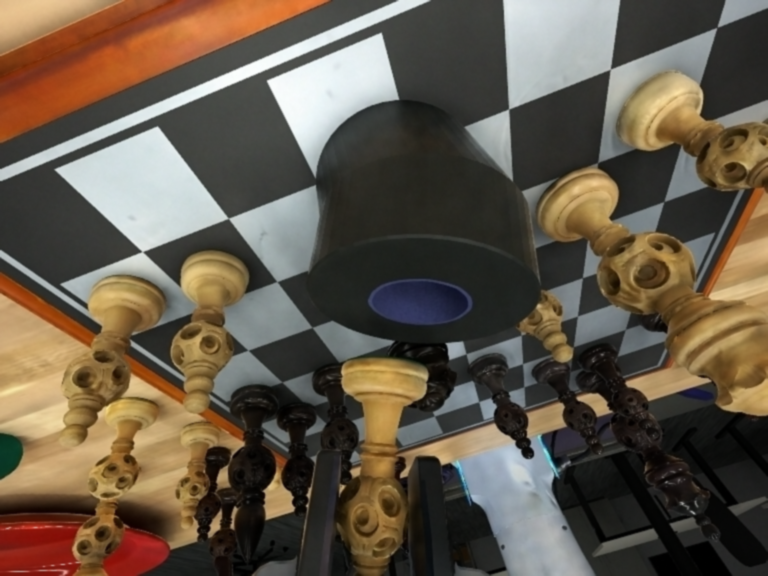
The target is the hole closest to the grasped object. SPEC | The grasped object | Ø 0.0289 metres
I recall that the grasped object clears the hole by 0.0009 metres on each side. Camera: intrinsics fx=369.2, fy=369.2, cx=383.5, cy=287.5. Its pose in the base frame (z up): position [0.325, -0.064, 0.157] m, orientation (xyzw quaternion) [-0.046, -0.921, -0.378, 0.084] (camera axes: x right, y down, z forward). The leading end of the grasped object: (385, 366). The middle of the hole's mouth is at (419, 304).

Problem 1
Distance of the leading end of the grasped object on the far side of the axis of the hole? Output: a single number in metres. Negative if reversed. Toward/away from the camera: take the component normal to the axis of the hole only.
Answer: 0.0145

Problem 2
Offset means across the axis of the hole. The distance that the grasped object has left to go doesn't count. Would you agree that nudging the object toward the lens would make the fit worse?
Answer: No

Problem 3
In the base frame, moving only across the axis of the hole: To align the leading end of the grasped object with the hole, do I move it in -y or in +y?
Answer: -y

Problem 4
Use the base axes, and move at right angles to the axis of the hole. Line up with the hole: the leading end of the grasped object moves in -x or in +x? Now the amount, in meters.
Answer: 0.0089 m -x

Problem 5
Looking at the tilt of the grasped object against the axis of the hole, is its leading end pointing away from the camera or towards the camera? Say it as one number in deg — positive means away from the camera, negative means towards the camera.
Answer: -3

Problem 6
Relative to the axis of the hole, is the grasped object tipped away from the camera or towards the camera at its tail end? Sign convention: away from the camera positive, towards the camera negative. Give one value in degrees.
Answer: 3

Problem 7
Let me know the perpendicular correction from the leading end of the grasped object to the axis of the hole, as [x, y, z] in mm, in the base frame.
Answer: [-8.9, -13.6, 6.8]

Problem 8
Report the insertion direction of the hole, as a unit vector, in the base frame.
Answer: [-0.26, -0.29, -0.92]

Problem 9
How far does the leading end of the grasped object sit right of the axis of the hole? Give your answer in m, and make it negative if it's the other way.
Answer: -0.0101

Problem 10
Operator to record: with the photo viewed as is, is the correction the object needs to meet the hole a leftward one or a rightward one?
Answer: Rightward
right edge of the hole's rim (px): (467, 307)
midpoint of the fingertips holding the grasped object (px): (376, 463)
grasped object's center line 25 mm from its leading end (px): (380, 446)
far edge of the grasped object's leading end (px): (386, 375)
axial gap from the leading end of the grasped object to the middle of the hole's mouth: 0.0170 m
